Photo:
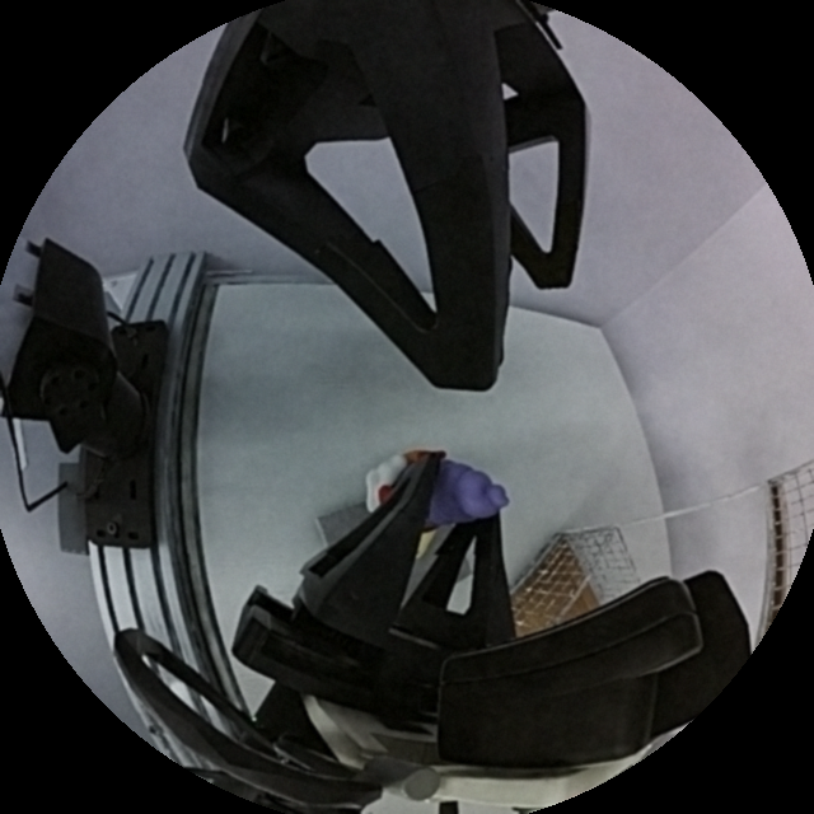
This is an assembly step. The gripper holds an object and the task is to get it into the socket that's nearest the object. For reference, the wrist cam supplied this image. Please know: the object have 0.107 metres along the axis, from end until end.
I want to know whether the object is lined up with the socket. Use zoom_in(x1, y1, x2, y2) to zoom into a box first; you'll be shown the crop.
zoom_in(290, 360, 540, 610)
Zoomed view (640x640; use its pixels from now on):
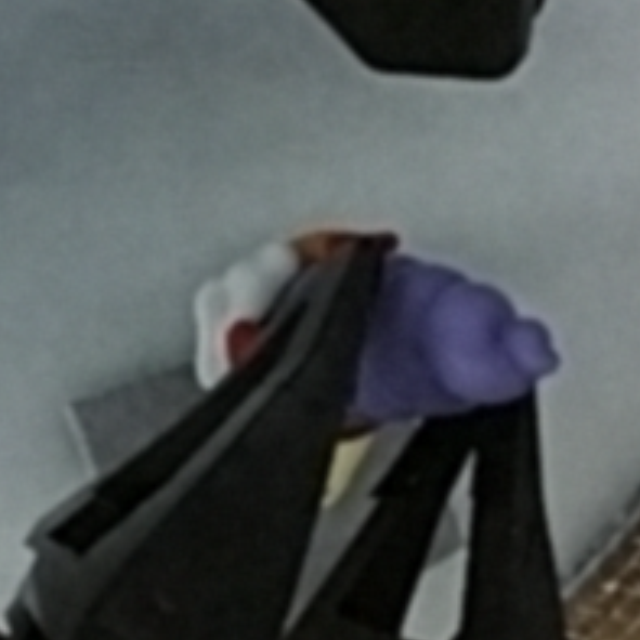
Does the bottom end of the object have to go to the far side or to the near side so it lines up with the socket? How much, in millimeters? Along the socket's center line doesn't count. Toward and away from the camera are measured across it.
far side, 13.5 mm
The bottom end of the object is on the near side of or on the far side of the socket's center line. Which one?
near side
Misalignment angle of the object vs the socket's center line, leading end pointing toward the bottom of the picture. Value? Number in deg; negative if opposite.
-7.6
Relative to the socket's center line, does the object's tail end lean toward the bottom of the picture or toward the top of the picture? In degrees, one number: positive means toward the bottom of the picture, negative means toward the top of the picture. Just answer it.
7.6
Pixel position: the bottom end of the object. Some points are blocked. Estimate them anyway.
(264, 333)
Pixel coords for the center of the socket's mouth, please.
(297, 432)
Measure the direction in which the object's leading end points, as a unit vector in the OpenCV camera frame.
[-0.35, 0.26, 0.90]
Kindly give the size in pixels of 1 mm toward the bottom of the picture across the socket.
3.2
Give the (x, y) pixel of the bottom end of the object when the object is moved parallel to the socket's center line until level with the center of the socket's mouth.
(237, 344)
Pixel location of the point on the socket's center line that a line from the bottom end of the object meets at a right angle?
(331, 431)
